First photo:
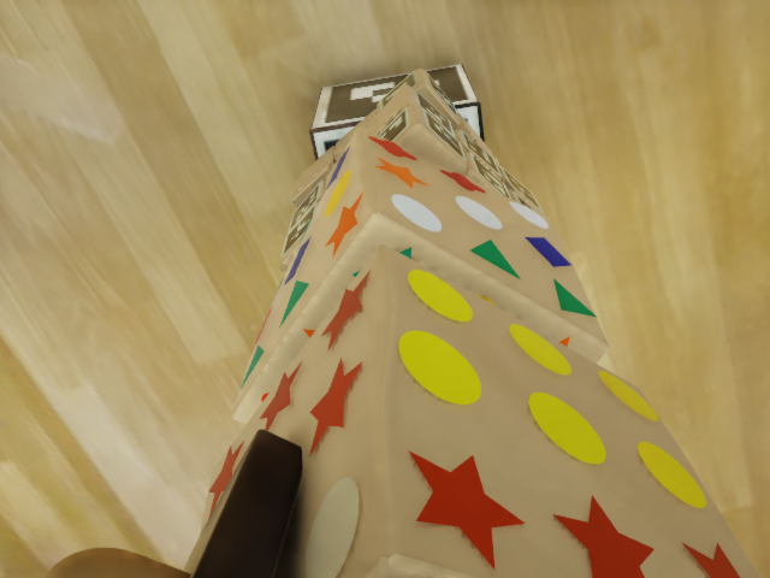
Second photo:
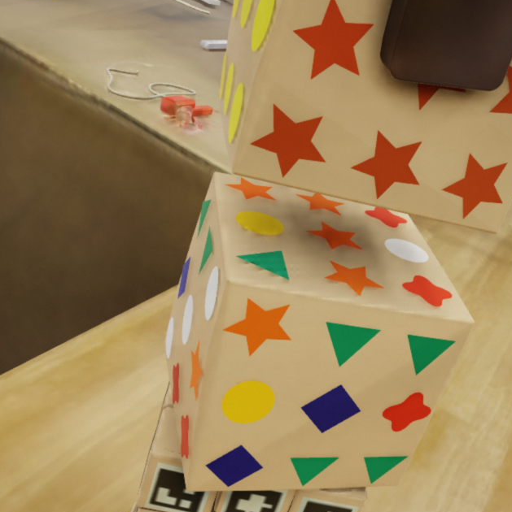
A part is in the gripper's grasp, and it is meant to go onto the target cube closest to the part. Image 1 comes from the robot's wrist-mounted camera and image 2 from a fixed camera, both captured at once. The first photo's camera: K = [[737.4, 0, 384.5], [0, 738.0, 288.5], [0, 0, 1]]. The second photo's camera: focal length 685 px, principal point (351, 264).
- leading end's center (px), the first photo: (423, 427)
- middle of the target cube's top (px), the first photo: (415, 387)
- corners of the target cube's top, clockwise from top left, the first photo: (371, 210), (613, 351), (450, 525), (228, 422)
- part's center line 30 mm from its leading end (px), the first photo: (447, 570)
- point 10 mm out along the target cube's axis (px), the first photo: (418, 419)
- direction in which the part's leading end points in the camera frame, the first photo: [-0.07, -0.53, 0.85]
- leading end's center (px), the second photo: (343, 165)
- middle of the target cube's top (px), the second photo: (335, 236)
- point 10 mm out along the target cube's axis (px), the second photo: (348, 200)
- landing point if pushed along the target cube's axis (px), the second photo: (319, 237)
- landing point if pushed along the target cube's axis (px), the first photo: (418, 365)

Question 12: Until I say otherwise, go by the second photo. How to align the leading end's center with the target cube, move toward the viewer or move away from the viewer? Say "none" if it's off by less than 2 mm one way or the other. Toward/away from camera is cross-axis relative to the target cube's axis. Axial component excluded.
away

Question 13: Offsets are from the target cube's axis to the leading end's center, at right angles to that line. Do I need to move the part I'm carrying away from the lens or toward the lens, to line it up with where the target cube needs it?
I need to move it away from the lens.

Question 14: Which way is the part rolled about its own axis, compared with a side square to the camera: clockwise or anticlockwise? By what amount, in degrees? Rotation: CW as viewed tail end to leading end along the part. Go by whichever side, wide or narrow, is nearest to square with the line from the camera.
anticlockwise, 17°

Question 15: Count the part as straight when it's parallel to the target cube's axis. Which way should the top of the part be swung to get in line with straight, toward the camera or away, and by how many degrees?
Toward the camera, 4°

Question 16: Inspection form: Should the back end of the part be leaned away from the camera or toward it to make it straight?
The back end should be leaned 4° toward the camera.

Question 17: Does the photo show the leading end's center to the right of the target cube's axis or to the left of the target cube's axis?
left

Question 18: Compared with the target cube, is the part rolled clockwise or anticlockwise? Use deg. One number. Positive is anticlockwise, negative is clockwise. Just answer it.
-1

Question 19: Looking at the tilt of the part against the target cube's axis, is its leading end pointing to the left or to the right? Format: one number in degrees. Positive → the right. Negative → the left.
1

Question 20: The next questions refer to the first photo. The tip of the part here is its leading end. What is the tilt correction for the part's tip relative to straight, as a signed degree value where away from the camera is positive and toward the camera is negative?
+3°
